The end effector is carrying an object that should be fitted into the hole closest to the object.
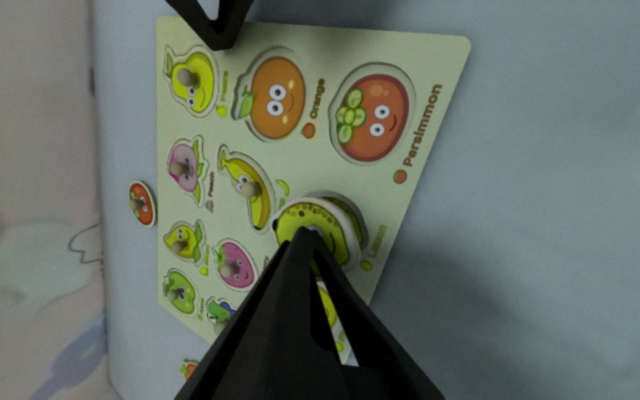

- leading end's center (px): [313, 238]
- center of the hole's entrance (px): [326, 226]
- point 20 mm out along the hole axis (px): [314, 237]
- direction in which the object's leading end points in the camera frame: [0.42, -0.14, 0.90]
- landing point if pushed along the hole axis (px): [326, 226]
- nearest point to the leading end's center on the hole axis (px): [313, 238]
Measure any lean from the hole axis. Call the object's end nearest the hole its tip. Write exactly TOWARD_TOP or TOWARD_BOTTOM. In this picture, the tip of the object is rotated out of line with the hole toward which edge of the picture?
TOWARD_BOTTOM
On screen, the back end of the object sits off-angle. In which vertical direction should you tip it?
Down
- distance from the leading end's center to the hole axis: 0.2 mm
